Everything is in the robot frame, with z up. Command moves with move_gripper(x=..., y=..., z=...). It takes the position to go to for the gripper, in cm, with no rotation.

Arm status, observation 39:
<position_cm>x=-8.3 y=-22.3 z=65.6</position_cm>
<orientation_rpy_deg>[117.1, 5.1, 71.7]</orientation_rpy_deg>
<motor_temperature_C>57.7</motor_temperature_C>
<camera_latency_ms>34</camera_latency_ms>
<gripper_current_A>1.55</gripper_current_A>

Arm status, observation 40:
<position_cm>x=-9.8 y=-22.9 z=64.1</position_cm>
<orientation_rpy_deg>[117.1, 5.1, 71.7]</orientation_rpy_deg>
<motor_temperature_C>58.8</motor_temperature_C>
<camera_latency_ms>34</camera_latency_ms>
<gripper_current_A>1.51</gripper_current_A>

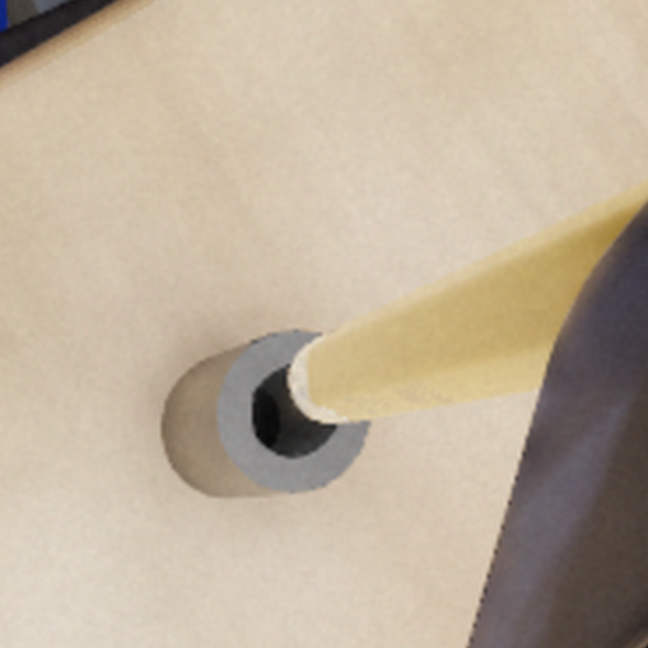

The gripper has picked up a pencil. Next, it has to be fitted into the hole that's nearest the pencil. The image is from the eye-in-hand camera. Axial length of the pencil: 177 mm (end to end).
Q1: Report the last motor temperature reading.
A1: 58.8 C
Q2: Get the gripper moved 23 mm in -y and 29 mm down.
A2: move_gripper(x=-9.8, y=-25.2, z=61.2)
